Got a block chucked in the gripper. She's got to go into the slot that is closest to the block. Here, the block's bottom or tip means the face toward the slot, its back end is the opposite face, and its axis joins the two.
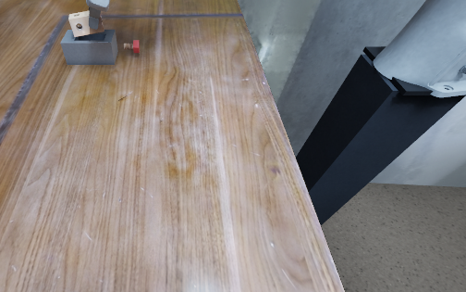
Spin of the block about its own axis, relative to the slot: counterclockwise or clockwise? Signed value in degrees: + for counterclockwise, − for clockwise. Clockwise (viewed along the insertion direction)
13

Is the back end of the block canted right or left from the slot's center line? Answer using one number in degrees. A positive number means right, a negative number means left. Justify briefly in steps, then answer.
Bottom at (89, 32)
30 mm back along its center line: (84, 13)
If it were straight, that would be at (85, 13)
The difference has a component of 1.1 px left
At about 0.52 px/mm, that's 1.1 / 0.52 = 2.1 mm
Its back end leans asin(2.1 / 30) = 4° that way, so its bottom points right
=> -4

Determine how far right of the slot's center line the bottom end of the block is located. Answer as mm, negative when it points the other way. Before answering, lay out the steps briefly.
Bottom at (89, 32), slot at (90, 37)
Gap along the axis ≈ 8.2 mm
Pushed straight in, it lands at (90, 36)
Its miss has a component of 0.1 px left
Scale that way ≈ 0.49 px/mm
Offset = 0.1 / 0.49 = 0.2 mm
=> -0.2

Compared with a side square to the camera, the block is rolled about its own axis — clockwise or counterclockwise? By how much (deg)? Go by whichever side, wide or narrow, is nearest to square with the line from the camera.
clockwise, 5°

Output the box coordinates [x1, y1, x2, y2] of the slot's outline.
[74, 33, 106, 40]

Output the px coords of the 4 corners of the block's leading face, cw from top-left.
(74, 32), (103, 26), (104, 31), (74, 37)

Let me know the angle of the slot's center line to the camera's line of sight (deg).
70°
